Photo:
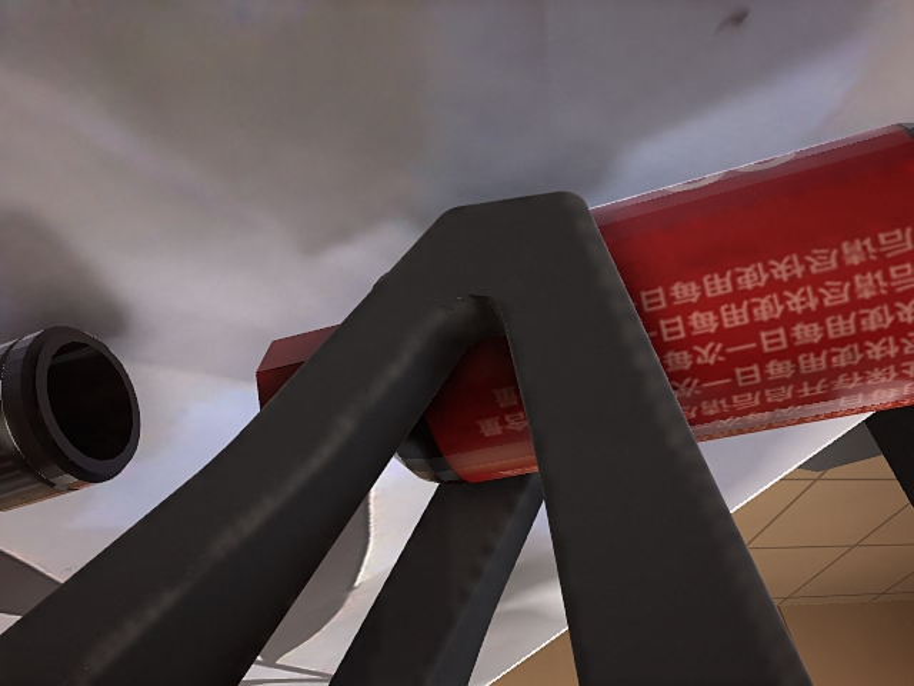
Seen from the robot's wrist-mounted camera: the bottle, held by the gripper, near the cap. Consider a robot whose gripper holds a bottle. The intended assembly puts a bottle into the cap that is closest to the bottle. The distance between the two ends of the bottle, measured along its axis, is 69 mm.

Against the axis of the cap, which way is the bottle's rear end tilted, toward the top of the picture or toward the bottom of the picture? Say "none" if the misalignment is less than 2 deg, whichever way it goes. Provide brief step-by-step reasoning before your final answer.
Leading end at [293, 403]
50 mm back along its center line: [737, 302]
If it were straight, that would be at [719, 270]
The difference has a component of 30.4 px toward the bottom of the picture
At about 9.82 px/mm, that's 30.4 / 9.82 = 3.1 mm
Its rear end leans asin(3.1 / 50) = 4° that way, so its leading end points toward the top of the picture
=> down
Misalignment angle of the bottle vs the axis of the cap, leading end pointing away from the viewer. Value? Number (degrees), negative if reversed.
8
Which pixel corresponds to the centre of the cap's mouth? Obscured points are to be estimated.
[92, 400]
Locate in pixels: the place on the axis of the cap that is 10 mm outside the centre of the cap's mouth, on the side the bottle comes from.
[164, 376]
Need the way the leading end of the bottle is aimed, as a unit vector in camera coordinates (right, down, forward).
[-0.93, 0.22, 0.30]
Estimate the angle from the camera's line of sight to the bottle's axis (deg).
60 deg
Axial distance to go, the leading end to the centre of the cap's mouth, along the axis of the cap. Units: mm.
24.3 mm
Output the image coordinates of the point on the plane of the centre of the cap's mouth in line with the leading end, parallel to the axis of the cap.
[112, 458]
